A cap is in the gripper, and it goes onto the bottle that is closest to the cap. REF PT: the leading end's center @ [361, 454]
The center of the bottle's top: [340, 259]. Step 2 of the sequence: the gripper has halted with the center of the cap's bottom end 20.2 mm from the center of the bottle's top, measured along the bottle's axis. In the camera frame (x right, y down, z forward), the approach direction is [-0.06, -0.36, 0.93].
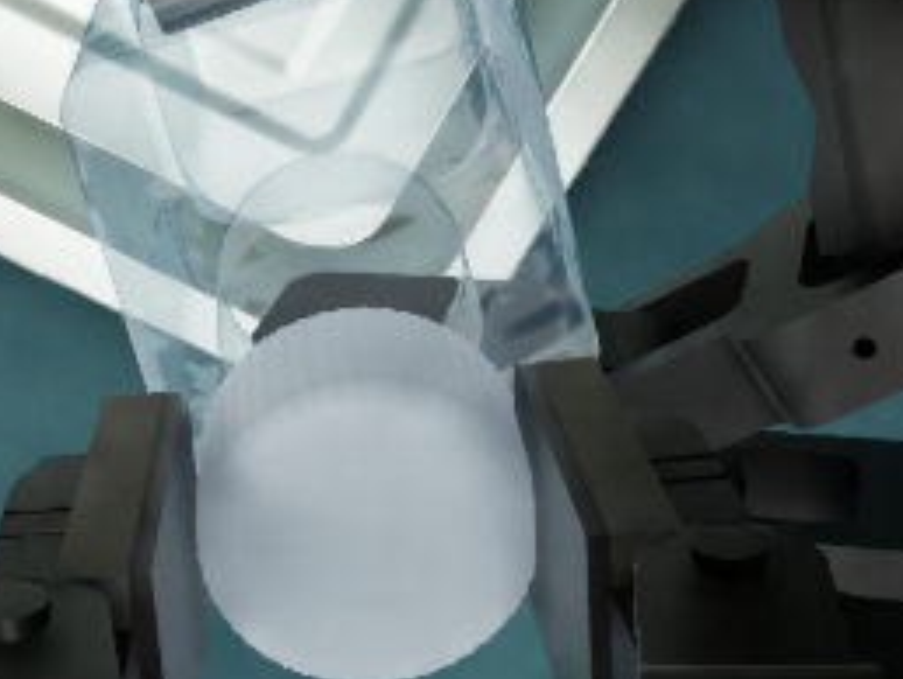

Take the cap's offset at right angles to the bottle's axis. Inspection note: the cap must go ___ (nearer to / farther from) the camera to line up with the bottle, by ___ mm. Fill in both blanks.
Nearer to, 11 mm
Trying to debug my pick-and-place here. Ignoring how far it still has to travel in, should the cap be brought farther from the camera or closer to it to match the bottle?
Closer
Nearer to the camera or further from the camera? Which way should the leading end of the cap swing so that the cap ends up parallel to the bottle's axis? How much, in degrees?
1 degree further
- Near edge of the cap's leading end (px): [344, 306]
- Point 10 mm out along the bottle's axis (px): [345, 298]
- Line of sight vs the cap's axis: 28 degrees
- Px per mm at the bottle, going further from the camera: 9.5
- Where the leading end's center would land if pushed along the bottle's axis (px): [350, 362]
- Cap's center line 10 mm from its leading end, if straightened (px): [368, 508]
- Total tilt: 1 degree
